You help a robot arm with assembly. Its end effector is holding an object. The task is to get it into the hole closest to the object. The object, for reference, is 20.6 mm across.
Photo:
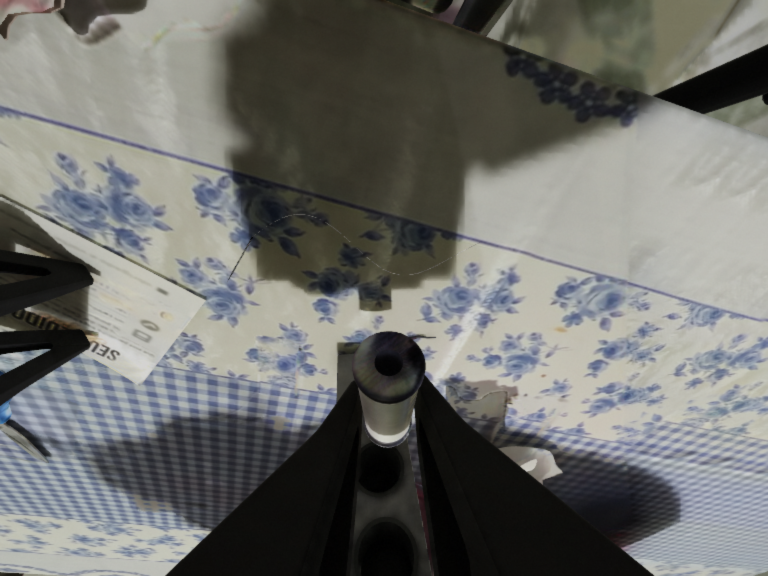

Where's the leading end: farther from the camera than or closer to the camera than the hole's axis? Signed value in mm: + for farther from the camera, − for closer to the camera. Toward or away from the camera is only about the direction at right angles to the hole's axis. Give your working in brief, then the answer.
Leading end at (387, 421), hole at (378, 467)
Gap along the axis ≈ 30.8 mm
Pushed straight in, it lands at (387, 457)
Its miss has a component of 9.4 px farther from the camera
Scale that way ≈ 2.15 px/mm
Offset = 9.4 / 2.15 = 4.4 mm
=> 4.4

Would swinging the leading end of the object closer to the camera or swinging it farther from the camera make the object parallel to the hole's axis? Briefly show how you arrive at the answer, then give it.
Leading end at (387, 421)
50 mm back along its center line: (388, 375)
If it were straight, that would be at (386, 336)
The difference has a component of 34.3 px closer to the camera
At about 2.32 px/mm, that's 34.3 / 2.32 = 14.8 mm
Its tail end leans asin(14.8 / 50) = 17° that way, so its leading end points farther from the camera
=> Closer

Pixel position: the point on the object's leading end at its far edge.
(386, 397)

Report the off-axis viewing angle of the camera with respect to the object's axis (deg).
15°

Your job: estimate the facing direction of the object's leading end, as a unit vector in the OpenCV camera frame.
[0.00, 0.63, 0.78]

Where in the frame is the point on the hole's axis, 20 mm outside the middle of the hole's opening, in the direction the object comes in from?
(377, 444)

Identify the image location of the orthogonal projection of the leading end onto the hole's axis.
(376, 431)
